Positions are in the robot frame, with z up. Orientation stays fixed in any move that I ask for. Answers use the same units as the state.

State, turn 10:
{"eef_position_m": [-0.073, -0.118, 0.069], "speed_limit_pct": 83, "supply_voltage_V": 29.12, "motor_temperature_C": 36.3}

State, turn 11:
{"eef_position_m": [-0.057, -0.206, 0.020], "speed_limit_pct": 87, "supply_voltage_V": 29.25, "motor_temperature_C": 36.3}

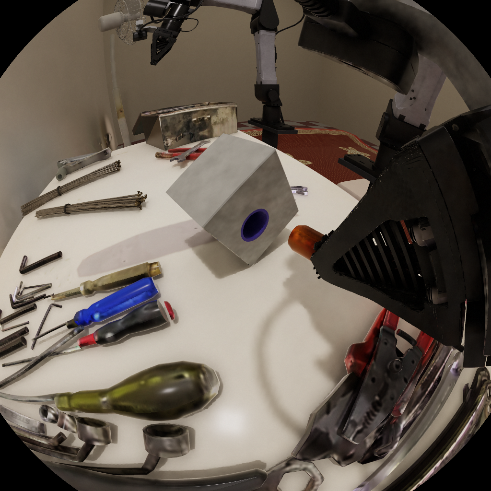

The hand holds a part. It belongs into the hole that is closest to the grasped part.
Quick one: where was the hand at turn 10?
[-0.073, -0.118, 0.069]
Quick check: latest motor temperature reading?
36.3 C
